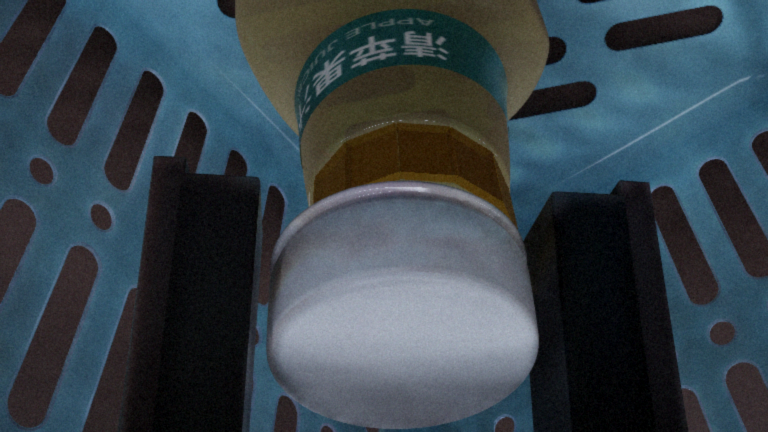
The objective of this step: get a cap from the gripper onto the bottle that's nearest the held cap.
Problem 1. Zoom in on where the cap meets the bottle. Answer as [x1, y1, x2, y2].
[200, 22, 610, 432]
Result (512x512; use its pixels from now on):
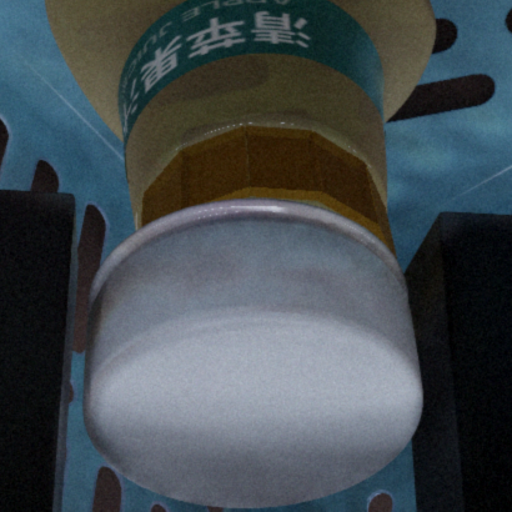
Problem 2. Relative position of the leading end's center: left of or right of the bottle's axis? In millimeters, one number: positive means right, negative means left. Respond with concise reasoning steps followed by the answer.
Leading end at [247, 309], bottle at [267, 290]
Gap along the axis ≈ 3.2 mm
Pushed straight on, it lands at [246, 291]
Its miss has a component of 20.5 px left
Scale that way ≈ 8.0 px/mm
Offset = 20.5 / 8.0 = 2.6 mm
=> -2.6
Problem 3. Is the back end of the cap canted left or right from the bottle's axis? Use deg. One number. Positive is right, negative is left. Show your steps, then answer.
Leading end at [247, 309]
10 mm back along its center line: [251, 375]
If it were straight, that would be at [251, 369]
The difference has a component of 1.2 px left
At about 8.61 px/mm, that's 1.2 / 8.61 = 0.1 mm
Its back end leans asin(0.1 / 10) = 1° that way, so its leading end points right
=> -1
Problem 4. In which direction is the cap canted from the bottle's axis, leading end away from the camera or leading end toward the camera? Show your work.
If it were straight, the cap would be seen about 44° from end-on
It's seen about 50° from end-on
Its back end leans 50 - 44 = 6° away from the camera, so its leading end points toward the camera
=> toward
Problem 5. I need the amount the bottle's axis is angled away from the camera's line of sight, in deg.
43°
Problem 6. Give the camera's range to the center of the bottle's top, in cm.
13.7 cm
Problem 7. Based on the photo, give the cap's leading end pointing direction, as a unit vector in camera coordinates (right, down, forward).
[-0.03, -0.72, 0.69]
